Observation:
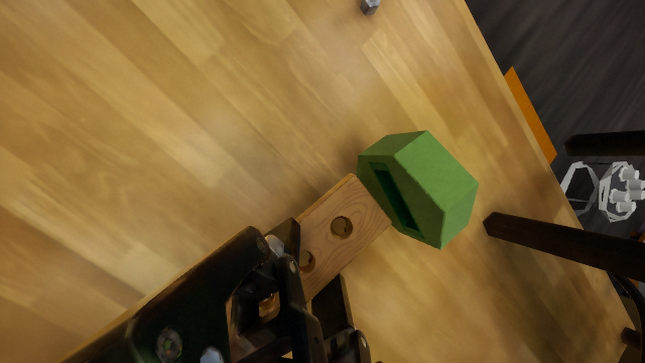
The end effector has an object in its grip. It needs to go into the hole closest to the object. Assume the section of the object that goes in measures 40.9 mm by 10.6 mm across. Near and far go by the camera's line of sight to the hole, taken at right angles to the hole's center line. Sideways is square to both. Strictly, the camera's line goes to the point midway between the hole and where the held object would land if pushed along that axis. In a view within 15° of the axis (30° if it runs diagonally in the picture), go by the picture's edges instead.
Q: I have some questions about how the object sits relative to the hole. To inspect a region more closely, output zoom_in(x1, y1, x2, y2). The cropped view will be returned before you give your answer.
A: zoom_in(270, 110, 460, 300)
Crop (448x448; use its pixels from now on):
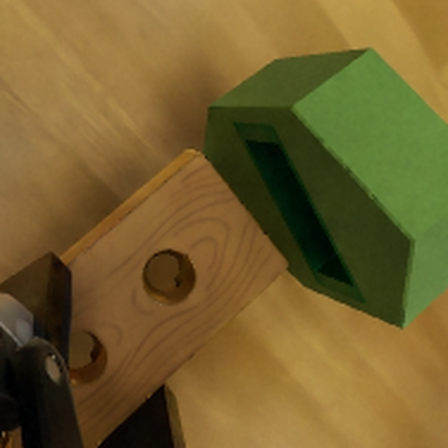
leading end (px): (242, 203)
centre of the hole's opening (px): (299, 212)
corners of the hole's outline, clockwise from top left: (245, 139), (280, 143), (353, 286), (314, 271)
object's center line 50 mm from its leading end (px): (101, 329)
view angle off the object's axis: 74.7°
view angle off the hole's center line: 65.3°
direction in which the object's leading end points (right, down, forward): [0.75, -0.64, 0.16]
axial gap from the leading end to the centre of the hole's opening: 11 mm
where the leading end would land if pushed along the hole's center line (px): (272, 180)
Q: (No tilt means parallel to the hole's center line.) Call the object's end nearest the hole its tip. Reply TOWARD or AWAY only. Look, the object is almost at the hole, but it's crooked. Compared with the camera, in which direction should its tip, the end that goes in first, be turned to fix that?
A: AWAY
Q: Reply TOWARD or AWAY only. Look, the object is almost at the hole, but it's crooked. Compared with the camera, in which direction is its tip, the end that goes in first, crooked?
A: TOWARD
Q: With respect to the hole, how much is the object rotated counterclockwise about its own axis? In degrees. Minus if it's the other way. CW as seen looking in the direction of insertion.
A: 6.0
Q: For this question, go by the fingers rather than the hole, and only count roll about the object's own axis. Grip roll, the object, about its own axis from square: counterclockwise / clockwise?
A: counterclockwise
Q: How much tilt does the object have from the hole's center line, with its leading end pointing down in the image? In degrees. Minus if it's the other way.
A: -3.8
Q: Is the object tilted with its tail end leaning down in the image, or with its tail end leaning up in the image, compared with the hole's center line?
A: down
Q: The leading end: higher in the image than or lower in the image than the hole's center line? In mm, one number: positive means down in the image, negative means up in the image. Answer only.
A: -11
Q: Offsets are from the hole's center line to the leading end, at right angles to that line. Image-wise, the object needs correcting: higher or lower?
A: Lower
